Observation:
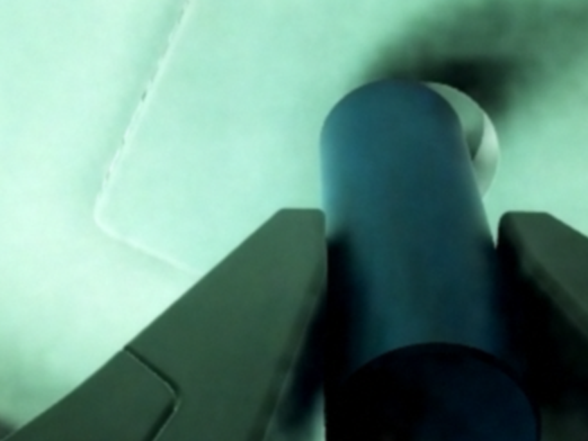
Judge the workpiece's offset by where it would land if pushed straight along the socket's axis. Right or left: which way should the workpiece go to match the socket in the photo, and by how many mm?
Right, 3.1 mm
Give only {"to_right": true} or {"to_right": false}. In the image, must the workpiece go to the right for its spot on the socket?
{"to_right": true}
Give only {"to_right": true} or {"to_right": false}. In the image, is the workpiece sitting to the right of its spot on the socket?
{"to_right": false}
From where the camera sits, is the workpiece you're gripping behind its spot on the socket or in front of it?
In front
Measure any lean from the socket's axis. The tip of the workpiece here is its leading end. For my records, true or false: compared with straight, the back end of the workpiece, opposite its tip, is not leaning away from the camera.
False
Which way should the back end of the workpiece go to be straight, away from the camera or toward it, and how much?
Toward the camera, 10.0 degrees.
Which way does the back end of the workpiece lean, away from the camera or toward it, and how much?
Away from the camera, 10.0 degrees.
